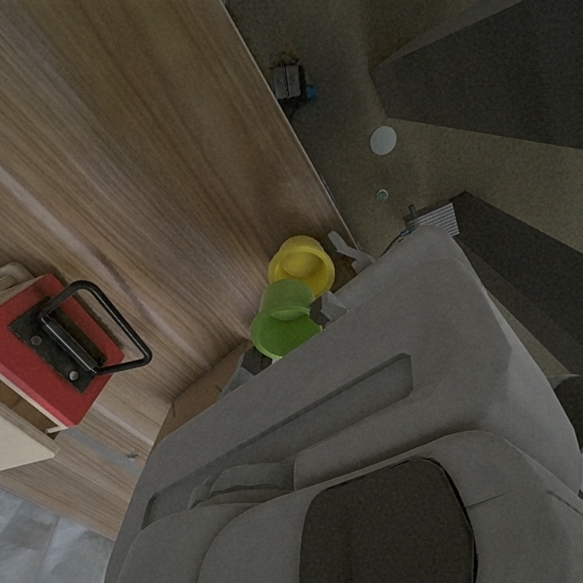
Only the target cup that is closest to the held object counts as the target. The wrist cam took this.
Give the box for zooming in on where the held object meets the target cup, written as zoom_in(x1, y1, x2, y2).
zoom_in(220, 230, 360, 370)
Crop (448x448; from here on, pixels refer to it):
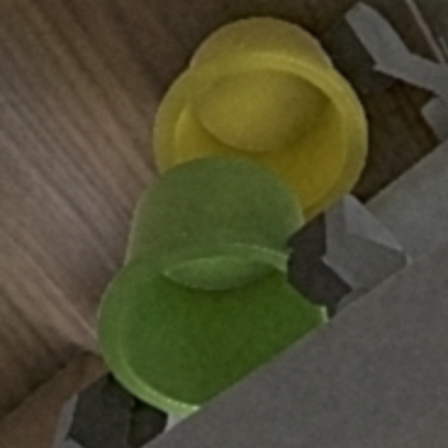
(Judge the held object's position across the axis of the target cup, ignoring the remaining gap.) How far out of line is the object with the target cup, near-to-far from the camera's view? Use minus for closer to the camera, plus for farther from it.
+4.9 mm
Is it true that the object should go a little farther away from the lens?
No
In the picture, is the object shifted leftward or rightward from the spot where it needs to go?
It's shifted leftward.
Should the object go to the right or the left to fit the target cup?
It should go to the right.
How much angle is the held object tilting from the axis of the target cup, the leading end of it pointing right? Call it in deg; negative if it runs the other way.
-3.5
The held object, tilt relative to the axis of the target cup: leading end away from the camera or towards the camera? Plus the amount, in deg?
Towards, 3.5°
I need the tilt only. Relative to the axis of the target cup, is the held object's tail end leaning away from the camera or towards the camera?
Away
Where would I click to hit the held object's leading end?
(217, 225)
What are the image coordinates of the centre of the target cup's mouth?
(260, 148)
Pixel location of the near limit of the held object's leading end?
(219, 154)
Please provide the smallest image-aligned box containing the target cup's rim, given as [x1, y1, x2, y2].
[173, 68, 347, 220]
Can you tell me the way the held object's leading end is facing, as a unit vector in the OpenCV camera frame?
[-0.03, -0.58, 0.81]
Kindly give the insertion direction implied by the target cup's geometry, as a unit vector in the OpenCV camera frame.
[0.03, -0.53, 0.85]
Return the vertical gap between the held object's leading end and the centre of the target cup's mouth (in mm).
29.1 mm
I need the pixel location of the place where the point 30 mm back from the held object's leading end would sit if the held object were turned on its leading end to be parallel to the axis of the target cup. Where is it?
(212, 306)
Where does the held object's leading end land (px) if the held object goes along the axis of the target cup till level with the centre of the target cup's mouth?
(221, 163)
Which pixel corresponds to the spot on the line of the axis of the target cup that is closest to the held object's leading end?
(260, 209)
